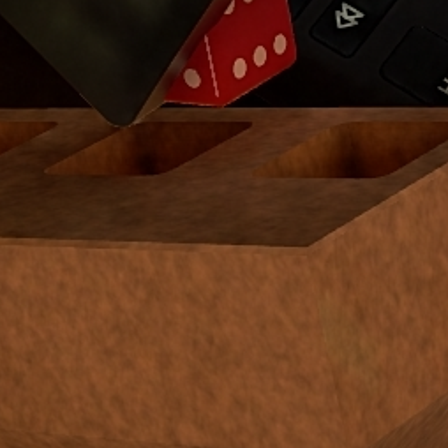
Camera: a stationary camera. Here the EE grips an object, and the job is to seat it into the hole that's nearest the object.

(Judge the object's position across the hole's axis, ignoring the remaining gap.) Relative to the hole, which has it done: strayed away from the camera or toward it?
toward

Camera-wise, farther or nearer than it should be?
Nearer

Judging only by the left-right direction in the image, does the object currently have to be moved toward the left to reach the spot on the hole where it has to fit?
Yes

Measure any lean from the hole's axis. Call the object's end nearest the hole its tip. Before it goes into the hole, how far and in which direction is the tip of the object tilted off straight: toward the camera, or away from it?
5° away from the camera

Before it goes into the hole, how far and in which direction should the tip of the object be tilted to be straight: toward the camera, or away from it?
5° toward the camera
